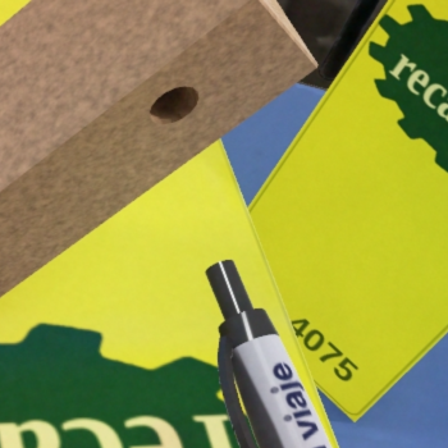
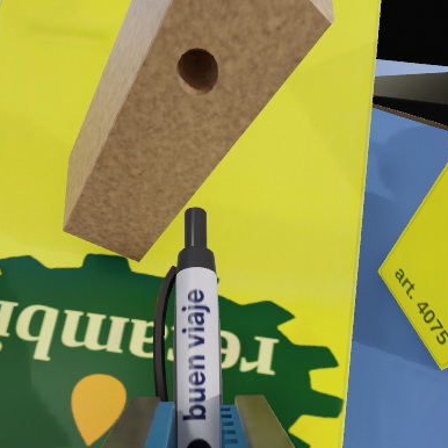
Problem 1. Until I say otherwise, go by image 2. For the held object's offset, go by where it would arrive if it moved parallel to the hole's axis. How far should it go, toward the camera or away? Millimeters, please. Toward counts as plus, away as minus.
+8.8 mm

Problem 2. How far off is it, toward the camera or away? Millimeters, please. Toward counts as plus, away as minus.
-8.8 mm

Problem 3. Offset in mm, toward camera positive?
-8.8 mm

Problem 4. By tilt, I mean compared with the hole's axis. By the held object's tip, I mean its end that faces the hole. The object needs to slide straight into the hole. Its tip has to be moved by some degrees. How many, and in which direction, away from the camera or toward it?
8 degrees, away from the camera.

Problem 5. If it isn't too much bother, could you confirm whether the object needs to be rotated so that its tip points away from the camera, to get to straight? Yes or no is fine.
Yes

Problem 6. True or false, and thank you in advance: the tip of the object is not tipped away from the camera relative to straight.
True
